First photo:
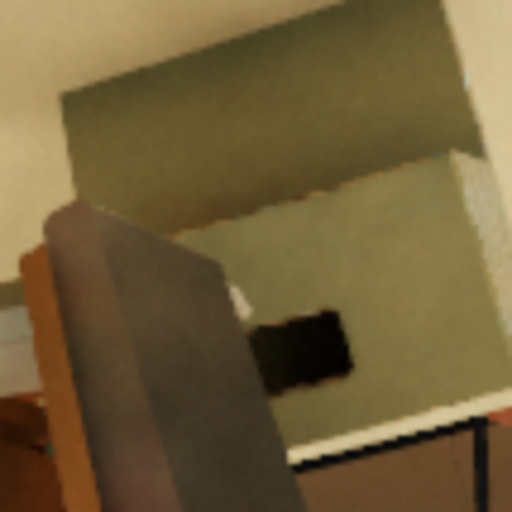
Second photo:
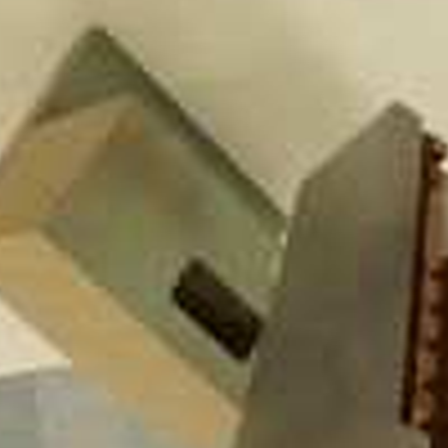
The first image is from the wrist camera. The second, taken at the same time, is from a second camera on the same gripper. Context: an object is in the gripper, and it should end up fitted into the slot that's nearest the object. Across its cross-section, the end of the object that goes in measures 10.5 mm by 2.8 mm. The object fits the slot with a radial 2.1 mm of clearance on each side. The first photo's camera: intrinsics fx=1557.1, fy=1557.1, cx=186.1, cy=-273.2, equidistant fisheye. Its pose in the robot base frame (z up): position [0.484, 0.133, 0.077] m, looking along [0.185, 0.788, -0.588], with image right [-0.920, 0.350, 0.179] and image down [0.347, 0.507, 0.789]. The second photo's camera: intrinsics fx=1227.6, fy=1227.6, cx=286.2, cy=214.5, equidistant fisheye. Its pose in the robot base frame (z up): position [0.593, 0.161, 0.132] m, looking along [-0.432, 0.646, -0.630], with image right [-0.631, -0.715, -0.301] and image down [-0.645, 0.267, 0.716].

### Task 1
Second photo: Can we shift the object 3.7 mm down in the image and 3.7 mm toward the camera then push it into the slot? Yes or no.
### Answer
No. Tilt the object's back end 7° down in the image and 9° away from the camera, pivoting on its leading end. Roll it 18° clockwise, as seen from its back end. Then make that move, and slide it straight in.

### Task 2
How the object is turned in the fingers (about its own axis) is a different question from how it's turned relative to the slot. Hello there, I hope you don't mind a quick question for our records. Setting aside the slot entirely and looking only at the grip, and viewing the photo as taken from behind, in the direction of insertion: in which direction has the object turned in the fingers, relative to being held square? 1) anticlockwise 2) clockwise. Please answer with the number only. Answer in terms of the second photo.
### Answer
1

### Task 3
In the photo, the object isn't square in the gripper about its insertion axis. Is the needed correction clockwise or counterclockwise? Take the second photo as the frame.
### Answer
Clockwise

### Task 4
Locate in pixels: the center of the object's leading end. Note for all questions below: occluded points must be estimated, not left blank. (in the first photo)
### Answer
(233, 310)

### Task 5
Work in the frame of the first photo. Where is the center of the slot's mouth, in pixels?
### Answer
(271, 360)

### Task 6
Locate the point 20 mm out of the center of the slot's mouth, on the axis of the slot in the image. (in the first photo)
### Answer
(209, 377)

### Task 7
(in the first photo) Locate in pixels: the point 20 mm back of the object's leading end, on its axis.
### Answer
(115, 334)

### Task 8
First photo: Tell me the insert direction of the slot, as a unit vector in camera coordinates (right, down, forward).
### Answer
[0.30, 0.31, 0.90]

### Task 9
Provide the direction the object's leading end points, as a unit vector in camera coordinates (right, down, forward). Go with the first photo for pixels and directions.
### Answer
[0.47, 0.24, 0.85]

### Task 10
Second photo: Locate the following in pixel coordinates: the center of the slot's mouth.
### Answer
(219, 310)

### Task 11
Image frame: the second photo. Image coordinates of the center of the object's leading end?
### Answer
(284, 276)

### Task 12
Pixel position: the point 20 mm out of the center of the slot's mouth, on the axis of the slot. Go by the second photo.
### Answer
(321, 304)

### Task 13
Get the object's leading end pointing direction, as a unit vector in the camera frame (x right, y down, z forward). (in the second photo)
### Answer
[-0.49, 0.22, 0.84]

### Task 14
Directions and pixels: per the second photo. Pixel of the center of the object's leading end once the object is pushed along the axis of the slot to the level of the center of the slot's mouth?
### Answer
(240, 280)

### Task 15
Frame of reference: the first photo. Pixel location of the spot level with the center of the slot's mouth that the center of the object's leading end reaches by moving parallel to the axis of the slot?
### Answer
(259, 306)
